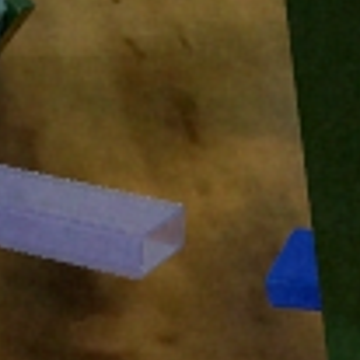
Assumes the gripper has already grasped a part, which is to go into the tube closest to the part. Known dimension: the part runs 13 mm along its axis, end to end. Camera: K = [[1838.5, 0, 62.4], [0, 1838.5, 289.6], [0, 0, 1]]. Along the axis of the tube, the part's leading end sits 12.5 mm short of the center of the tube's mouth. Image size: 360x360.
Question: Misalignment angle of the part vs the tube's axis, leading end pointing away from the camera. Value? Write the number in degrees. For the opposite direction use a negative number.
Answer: 1.5
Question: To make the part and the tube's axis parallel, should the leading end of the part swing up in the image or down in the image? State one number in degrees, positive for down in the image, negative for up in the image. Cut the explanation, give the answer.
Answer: -8.9
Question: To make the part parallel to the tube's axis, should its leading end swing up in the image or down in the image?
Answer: Up
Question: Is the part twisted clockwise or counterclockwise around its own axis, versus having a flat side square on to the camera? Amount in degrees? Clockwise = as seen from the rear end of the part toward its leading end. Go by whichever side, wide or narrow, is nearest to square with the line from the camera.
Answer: Counterclockwise, 35.1 degrees
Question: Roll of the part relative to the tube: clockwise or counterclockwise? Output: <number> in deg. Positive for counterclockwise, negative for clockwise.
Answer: 15.2
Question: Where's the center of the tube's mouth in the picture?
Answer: (163, 242)
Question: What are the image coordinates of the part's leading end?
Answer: (281, 267)
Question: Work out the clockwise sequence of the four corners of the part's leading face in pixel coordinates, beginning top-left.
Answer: (294, 225), (299, 255), (268, 310), (263, 279)
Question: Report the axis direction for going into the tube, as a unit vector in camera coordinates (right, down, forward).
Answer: [-0.88, -0.22, 0.42]
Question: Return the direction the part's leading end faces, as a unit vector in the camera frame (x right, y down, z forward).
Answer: [-0.89, -0.06, 0.44]
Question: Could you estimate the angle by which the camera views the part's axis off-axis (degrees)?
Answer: 70.3 degrees
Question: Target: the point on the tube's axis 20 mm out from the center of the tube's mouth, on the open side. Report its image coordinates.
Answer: (355, 286)
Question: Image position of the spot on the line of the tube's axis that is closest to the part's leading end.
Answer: (280, 269)
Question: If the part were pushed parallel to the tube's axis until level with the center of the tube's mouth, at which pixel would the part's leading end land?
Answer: (163, 240)
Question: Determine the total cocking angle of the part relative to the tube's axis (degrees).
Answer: 9.0 degrees
